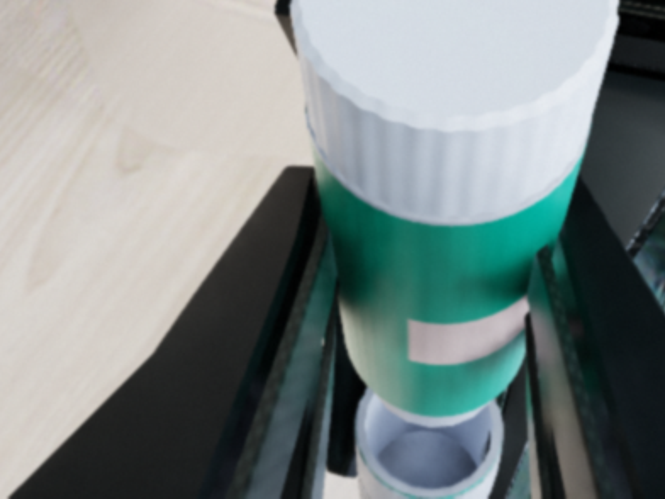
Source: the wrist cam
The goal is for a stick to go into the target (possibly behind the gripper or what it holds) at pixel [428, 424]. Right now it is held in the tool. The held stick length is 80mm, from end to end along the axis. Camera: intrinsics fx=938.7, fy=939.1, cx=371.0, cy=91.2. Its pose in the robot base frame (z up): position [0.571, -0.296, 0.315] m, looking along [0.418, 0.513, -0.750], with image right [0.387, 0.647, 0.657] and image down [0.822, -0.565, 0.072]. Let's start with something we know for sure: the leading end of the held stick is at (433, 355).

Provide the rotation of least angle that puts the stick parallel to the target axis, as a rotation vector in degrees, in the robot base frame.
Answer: [-4, -5, -7]

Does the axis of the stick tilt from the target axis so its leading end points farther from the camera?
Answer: yes

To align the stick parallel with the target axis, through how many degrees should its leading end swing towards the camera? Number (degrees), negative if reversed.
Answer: 9

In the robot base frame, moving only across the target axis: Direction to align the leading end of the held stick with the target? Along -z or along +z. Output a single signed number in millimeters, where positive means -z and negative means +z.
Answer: 1.5

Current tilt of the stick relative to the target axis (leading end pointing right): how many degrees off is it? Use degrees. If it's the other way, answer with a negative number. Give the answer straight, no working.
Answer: 0

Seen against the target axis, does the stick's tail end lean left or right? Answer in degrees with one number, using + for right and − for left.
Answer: 0

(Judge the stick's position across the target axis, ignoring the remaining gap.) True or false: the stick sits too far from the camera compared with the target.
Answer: False

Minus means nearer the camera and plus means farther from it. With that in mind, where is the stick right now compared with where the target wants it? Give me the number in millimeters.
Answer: -2.8 mm

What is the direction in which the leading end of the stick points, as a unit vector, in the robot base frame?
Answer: [0.82, 0.13, -0.55]
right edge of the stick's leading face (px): (504, 360)
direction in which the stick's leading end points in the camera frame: [0.04, 0.56, 0.83]
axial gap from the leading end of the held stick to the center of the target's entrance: 29.5 mm
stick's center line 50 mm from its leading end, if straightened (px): (447, 121)
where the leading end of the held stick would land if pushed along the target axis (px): (428, 441)
